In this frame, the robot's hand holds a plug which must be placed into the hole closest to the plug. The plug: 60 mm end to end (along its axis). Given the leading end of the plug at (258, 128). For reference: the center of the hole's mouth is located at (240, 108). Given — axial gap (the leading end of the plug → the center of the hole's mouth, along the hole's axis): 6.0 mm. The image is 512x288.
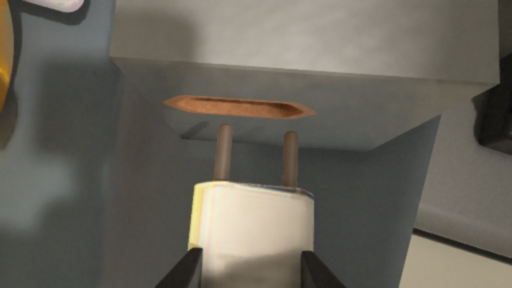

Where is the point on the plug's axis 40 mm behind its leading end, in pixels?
(250, 266)
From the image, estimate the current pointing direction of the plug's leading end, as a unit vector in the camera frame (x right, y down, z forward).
[0.06, -0.94, 0.33]
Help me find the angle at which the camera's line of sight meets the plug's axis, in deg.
69°
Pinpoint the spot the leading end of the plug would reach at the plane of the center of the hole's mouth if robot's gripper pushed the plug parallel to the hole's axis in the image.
(260, 108)
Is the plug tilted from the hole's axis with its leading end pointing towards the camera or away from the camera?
Away
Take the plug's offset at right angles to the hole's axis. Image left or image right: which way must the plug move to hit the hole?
Image left
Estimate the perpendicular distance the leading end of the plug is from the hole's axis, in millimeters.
6.2 mm
